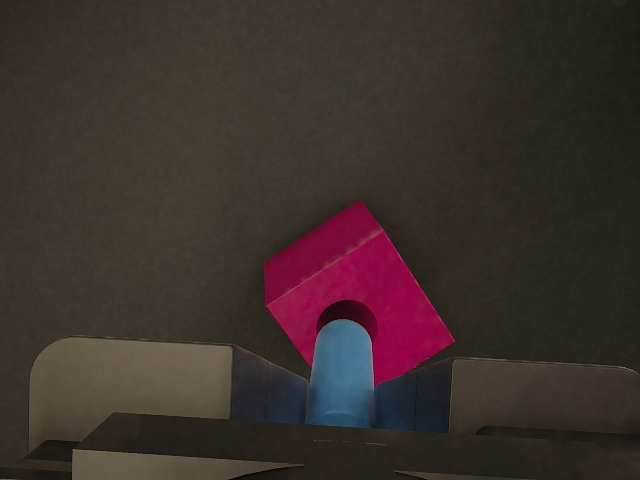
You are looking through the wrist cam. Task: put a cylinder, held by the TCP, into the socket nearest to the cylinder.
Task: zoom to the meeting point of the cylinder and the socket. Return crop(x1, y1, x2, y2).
crop(180, 200, 460, 480)
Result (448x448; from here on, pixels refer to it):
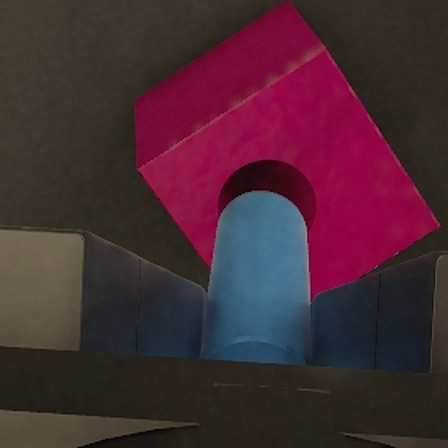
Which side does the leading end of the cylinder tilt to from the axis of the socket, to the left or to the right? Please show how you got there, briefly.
Leading end at (262, 231)
30 mm back along its center line: (259, 314)
If it were straight, that would be at (286, 309)
The difference has a component of 27.5 px to the left
At about 6.55 px/mm, that's 27.5 / 6.55 = 4.2 mm
Its tail end leans asin(4.2 / 30) = 8° that way, so its leading end points to the right
=> right
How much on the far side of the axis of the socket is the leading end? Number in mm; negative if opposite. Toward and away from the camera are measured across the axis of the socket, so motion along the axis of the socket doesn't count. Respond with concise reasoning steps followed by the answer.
Leading end at (262, 231), socket at (267, 207)
Gap along the axis ≈ 28.9 mm
Pushed straight in, it lands at (244, 175)
Its miss has a component of 37.1 px nearer to the camera
Scale that way ≈ 4.52 px/mm
Offset = 37.1 / 4.52 = 8.2 mm
=> -8.2
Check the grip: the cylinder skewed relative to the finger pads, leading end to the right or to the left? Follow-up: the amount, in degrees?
left, 1°
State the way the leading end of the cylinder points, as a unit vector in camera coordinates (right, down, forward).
[0.05, -0.28, 0.96]
